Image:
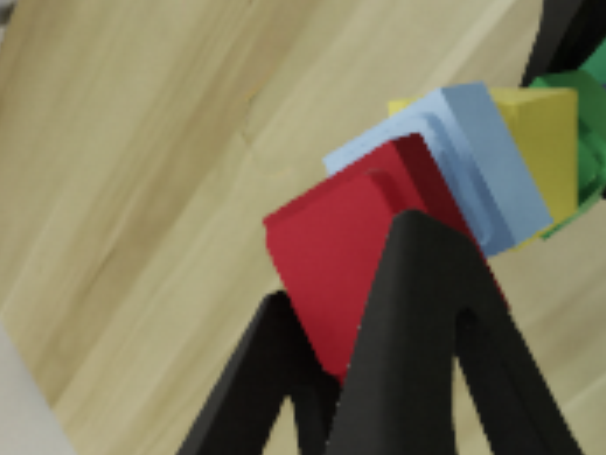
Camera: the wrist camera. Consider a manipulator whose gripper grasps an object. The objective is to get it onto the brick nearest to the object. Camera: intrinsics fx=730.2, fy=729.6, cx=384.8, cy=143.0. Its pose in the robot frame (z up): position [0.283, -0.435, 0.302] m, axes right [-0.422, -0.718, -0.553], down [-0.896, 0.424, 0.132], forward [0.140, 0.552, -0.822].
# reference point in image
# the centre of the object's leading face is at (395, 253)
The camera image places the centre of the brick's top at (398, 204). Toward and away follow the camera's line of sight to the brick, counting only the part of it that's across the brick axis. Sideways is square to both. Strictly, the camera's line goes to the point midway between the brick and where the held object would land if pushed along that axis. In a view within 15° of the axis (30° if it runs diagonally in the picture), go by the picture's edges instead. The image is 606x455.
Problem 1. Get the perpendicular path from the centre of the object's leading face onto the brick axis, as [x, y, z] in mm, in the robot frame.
[8.0, 2.2, 0.0]
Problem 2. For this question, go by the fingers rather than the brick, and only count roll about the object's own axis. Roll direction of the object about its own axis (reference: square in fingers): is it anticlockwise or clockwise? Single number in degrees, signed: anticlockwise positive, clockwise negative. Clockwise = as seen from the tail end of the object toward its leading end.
1
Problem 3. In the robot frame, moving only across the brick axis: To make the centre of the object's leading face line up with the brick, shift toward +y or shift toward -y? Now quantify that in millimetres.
+y, 2.2 mm
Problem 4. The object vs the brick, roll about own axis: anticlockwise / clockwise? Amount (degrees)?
anticlockwise, 1°
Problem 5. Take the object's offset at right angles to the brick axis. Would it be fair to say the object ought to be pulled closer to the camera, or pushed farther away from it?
pushed
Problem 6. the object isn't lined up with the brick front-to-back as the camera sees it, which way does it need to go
back, away from the camera
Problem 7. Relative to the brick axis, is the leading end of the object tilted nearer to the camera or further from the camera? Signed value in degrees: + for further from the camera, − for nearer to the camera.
0
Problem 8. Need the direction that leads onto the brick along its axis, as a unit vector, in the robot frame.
[0.00, 0.00, -1.00]
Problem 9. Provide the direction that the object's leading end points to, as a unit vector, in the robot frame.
[0.02, 0.01, -1.00]
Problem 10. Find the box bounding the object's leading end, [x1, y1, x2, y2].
[295, 129, 514, 365]
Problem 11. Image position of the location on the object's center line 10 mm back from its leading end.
(362, 270)
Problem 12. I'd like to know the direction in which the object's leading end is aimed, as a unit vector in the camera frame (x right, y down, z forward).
[0.54, -0.14, 0.83]
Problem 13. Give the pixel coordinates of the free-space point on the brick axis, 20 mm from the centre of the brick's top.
(332, 228)
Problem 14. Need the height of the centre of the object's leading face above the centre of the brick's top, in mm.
10.3 mm
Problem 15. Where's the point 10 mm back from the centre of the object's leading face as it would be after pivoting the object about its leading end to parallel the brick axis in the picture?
(361, 270)
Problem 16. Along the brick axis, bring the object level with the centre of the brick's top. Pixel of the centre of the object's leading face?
(426, 239)
